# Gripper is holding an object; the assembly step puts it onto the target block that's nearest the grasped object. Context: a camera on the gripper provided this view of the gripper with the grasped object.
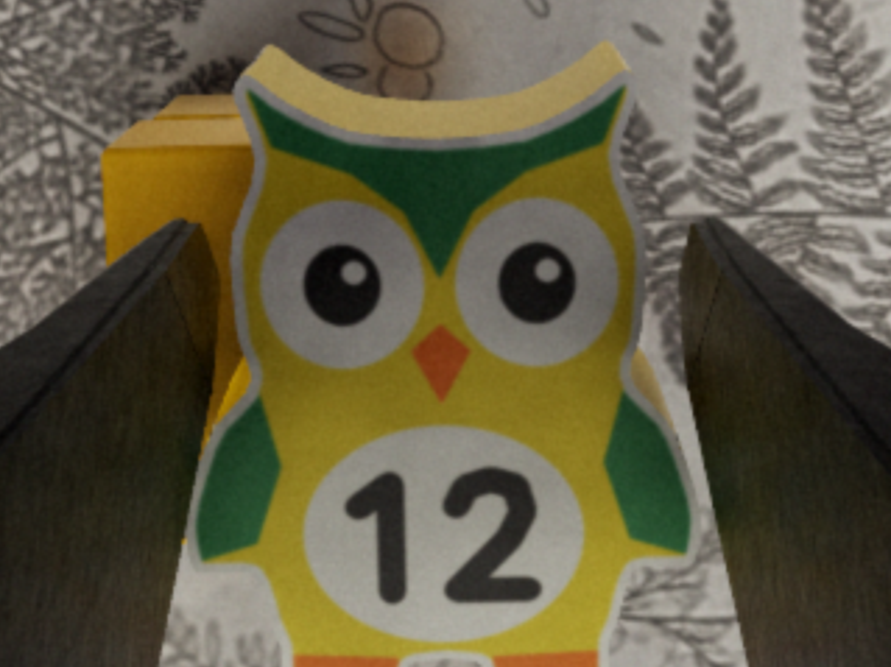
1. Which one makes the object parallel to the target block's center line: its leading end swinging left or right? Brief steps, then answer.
Leading end at (442, 334)
10 mm back along its center line: (441, 367)
If it were straight, that would be at (447, 360)
The difference has a component of 4.8 px left
At about 8.99 px/mm, that's 4.8 / 8.99 = 0.5 mm
Its tail end leans asin(0.5 / 10) = 3° that way, so its leading end points right
Answer: Left
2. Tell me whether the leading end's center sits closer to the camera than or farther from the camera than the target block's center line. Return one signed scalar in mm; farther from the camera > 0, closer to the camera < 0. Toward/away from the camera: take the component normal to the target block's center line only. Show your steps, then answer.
Leading end at (442, 334), target block at (219, 348)
Gap along the axis ≈ 7.1 mm
Pushed straight on, it lands at (440, 317)
Its miss has a component of 50.2 px closer to the camera
Scale that way ≈ 7.93 px/mm
Offset = 50.2 / 7.93 = 6.3 mm
Answer: -6.3
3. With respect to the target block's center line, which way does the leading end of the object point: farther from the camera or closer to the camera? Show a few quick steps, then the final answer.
If it were straight, the object would be seen about 17° from end-on
It's seen about 21° from end-on
Its tail end leans 21 - 17 = 4° farther from the camera, so its leading end points closer to the camera
Answer: Closer
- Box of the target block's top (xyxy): [96, 140, 337, 551]
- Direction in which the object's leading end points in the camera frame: [-0.01, -0.21, 0.98]
